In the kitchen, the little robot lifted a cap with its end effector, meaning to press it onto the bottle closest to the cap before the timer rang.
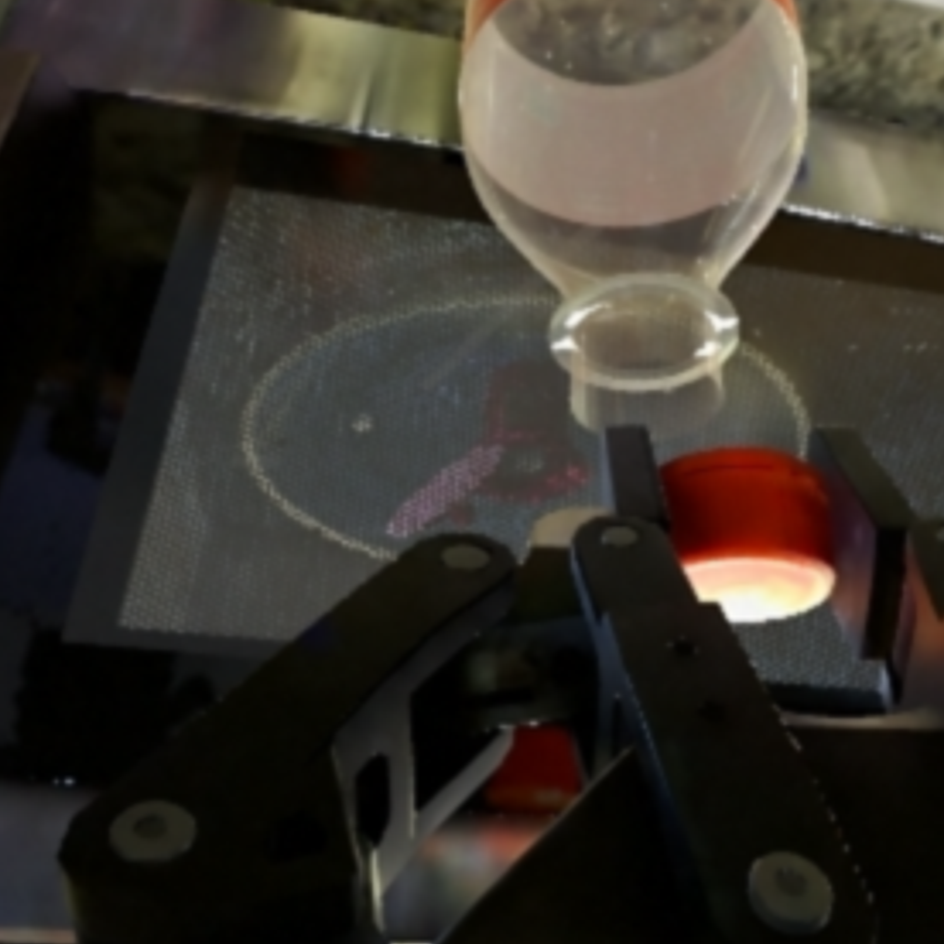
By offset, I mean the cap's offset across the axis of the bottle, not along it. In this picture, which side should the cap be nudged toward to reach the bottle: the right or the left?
It should be nudged toward the left.
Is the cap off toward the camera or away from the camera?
away from the camera
